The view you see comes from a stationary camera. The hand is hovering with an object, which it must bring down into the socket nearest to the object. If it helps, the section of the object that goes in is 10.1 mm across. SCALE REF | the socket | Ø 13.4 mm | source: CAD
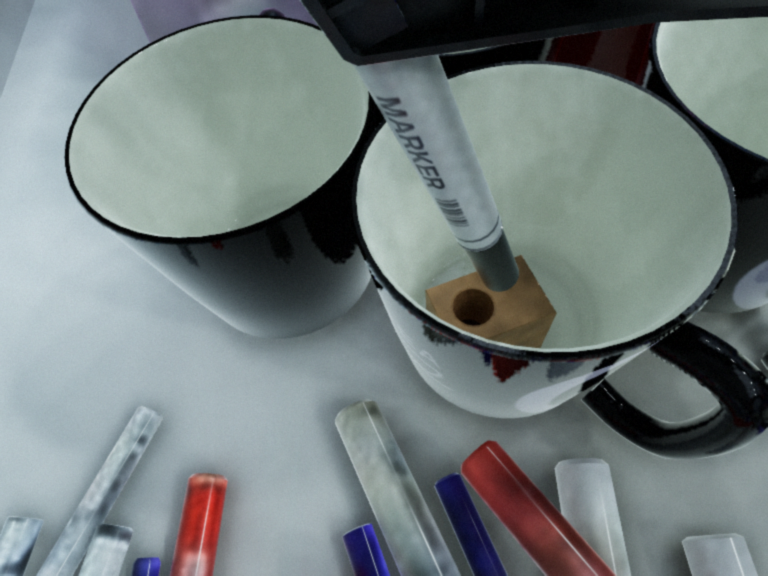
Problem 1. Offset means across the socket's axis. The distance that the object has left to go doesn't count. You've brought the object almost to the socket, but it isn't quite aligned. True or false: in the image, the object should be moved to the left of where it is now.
True

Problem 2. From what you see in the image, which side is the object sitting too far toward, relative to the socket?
The right

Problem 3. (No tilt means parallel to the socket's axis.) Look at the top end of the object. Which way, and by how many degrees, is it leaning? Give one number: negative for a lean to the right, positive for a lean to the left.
+15°

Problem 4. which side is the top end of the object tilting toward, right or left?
left

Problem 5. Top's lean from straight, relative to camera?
10° toward the camera.

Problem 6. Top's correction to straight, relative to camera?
10° away from the camera.

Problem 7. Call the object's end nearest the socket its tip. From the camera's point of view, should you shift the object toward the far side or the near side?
The far side

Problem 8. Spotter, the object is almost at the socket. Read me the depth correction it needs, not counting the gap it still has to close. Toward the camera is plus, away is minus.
-3.5 mm
